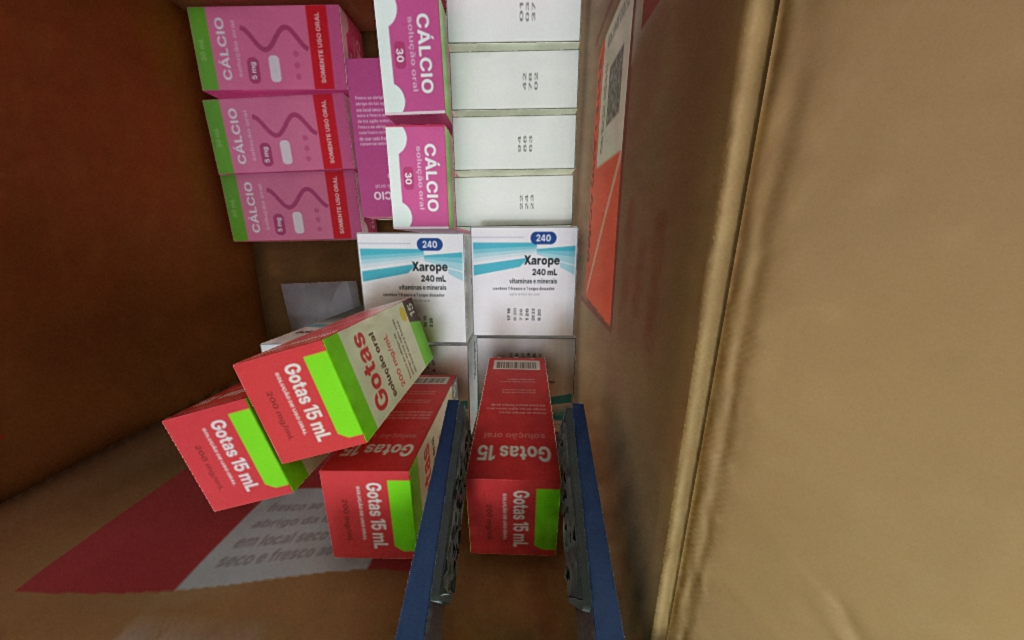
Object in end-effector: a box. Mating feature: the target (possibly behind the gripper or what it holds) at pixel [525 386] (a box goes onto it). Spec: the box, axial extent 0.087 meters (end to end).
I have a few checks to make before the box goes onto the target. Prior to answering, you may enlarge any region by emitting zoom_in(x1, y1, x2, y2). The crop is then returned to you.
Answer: zoom_in(360, 300, 700, 640)
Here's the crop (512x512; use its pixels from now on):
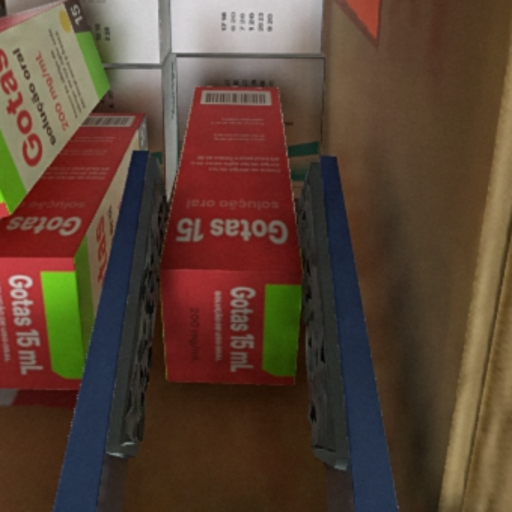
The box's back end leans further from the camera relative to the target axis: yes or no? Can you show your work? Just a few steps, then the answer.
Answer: Leading end at (236, 128)
50 mm back along its center line: (233, 217)
If it were straight, that would be at (234, 197)
The difference has a component of 21.4 px further from the camera
At about 2.86 px/mm, that's 21.4 / 2.86 = 7.5 mm
Its back end leans asin(7.5 / 50) = 9° that way, so its leading end points nearer to the camera
Answer: yes
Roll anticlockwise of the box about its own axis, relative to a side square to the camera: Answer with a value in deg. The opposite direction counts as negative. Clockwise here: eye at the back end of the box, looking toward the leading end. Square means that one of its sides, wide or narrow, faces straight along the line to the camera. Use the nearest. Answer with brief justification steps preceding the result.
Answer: Across its leading end, its midline runs from (195, 128) to (276, 129)
Square to the camera, that would run from (195, 127) to (276, 130)
So it's rolled about 1° anticlockwise
Answer: 1
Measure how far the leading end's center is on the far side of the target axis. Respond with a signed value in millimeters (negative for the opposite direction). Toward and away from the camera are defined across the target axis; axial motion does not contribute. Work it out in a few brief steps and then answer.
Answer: Leading end at (236, 128), target at (249, 130)
Gap along the axis ≈ 5.1 mm
Pushed straight on, it lands at (236, 123)
Its miss has a component of 6.5 px nearer to the camera
Scale that way ≈ 2.21 px/mm
Offset = 6.5 / 2.21 = 2.9 mm
Answer: -2.9
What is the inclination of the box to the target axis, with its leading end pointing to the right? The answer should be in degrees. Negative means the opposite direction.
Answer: 0
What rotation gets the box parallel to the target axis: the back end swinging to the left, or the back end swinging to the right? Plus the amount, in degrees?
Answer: 0 deg
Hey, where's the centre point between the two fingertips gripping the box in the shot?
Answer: (233, 180)
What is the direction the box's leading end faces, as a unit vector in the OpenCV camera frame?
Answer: [0.03, -0.37, 0.93]
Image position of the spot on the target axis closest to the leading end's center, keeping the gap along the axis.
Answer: (249, 135)
